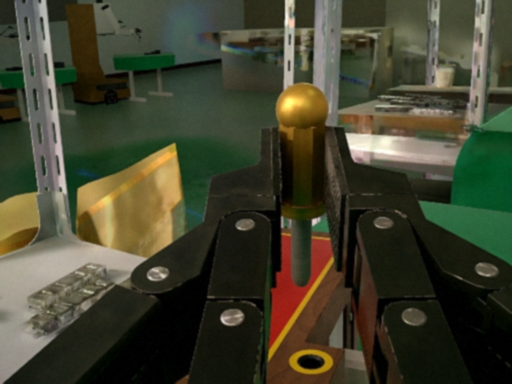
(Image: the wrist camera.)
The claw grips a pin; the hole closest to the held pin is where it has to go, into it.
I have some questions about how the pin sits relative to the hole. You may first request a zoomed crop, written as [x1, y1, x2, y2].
[180, 124, 440, 384]
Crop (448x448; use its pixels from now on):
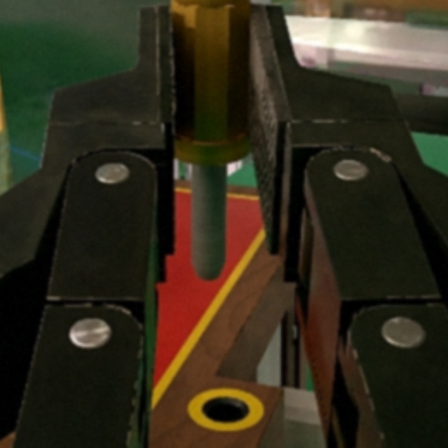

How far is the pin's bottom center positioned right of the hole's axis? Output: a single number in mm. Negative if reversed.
-2.7

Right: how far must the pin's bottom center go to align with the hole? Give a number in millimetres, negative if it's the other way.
2.7

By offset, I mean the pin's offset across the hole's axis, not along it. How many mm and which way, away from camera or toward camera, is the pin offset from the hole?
5.8 mm away from the camera.

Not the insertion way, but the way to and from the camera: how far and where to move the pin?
5.8 mm closer to the camera

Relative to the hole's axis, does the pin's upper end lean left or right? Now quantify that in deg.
1.2 degrees right

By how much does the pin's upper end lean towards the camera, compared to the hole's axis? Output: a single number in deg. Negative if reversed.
5.2

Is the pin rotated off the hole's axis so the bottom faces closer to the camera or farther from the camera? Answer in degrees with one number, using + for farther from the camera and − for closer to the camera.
5.2

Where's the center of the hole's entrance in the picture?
[225, 409]

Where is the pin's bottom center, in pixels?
[208, 275]

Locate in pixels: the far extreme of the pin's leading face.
[208, 268]

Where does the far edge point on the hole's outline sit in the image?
[225, 397]

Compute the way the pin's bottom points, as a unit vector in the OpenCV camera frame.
[0.02, 0.92, 0.38]

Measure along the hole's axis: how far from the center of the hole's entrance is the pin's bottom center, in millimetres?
22.6 mm

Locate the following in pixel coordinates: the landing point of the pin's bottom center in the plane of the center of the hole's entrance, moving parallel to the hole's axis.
[209, 390]
